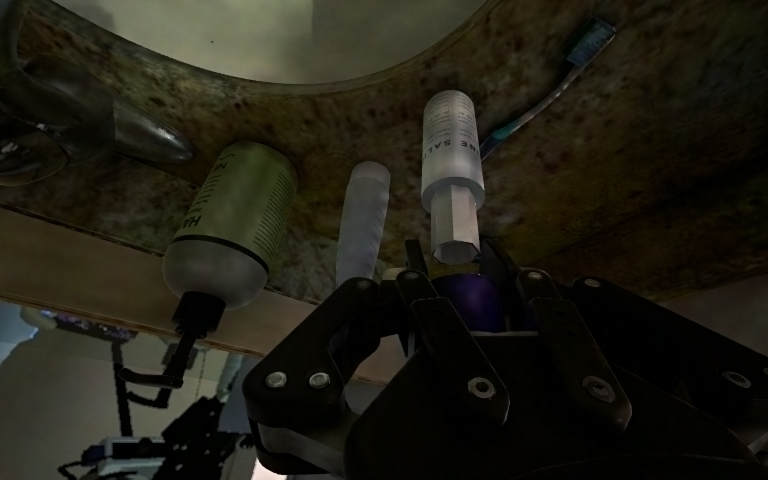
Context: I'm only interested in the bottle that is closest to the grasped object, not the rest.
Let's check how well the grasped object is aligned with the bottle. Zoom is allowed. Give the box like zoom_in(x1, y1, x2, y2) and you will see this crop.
zoom_in(400, 190, 530, 320)
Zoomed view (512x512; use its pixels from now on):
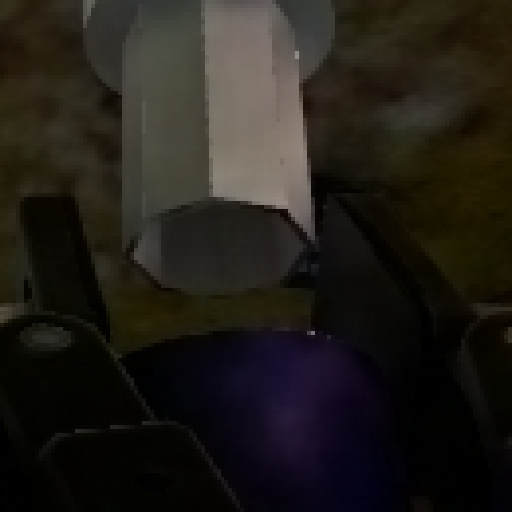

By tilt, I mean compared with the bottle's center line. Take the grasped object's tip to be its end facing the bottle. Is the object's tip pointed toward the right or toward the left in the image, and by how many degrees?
Toward the left, 4°

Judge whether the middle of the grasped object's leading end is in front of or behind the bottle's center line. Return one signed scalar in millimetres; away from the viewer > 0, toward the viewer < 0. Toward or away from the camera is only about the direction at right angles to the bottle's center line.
+0.1

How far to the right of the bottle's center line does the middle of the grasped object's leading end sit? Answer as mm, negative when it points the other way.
+0.4

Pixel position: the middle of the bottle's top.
(218, 251)

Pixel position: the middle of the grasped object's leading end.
(229, 401)

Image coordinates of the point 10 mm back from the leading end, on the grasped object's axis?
(240, 481)

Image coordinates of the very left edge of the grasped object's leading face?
(78, 413)

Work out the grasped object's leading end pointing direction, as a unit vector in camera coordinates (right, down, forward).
[0.01, -0.81, 0.59]

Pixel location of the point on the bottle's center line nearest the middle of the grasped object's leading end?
(225, 400)

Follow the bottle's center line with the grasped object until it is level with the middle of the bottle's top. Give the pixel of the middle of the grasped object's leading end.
(221, 251)

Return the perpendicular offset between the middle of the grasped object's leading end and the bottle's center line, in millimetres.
0.4
